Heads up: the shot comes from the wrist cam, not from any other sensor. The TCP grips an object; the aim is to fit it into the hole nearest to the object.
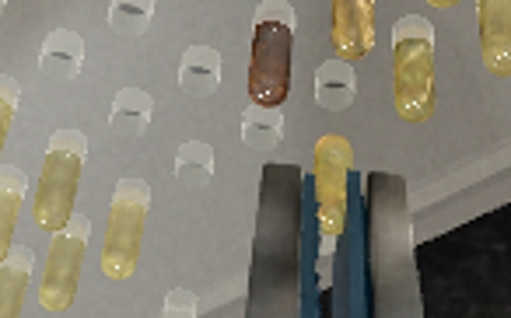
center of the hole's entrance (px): (334, 96)
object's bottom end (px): (333, 139)
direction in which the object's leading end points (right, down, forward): [0.00, -0.72, 0.70]
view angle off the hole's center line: 42°
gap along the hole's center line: 4.7 mm
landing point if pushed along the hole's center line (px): (334, 119)
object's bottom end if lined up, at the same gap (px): (333, 116)
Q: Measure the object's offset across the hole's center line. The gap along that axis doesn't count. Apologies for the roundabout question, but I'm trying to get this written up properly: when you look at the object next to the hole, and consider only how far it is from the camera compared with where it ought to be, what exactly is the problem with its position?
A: It's too far from the camera
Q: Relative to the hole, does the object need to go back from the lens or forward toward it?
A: Forward toward the lens, 5.1 mm.
